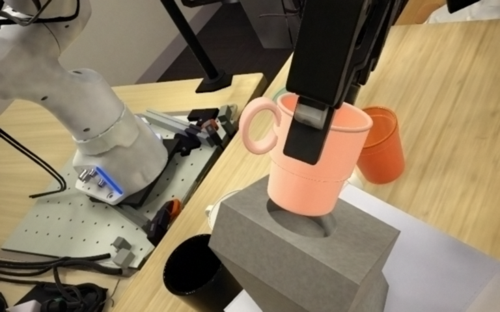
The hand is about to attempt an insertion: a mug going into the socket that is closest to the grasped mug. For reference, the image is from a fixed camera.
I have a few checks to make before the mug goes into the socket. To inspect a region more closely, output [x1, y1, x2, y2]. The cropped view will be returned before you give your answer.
[220, 120, 380, 280]
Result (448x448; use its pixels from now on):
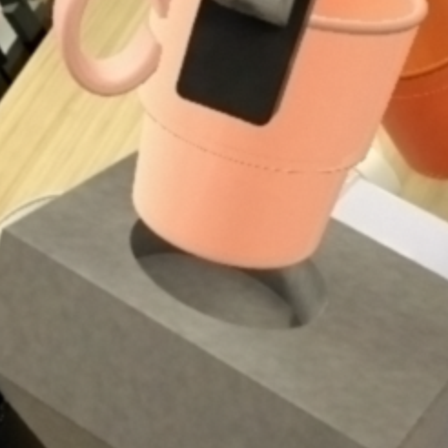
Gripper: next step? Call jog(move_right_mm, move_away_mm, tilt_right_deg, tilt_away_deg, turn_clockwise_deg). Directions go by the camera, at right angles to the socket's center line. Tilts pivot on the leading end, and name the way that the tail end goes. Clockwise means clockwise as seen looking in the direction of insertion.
jog(4.9, -1.3, 4, -2, 0)
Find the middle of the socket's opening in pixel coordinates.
(229, 264)
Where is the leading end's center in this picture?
(224, 220)
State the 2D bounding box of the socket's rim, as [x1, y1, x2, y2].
[129, 205, 327, 329]
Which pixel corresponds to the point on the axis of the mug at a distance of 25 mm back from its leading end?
(249, 130)
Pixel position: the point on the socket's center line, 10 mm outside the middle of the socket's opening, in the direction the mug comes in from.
(241, 231)
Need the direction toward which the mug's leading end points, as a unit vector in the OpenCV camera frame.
[-0.20, 0.89, 0.40]
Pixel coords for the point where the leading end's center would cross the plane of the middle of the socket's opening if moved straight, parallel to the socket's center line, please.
(211, 254)
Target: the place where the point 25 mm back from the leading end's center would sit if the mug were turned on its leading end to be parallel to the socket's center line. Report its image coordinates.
(256, 134)
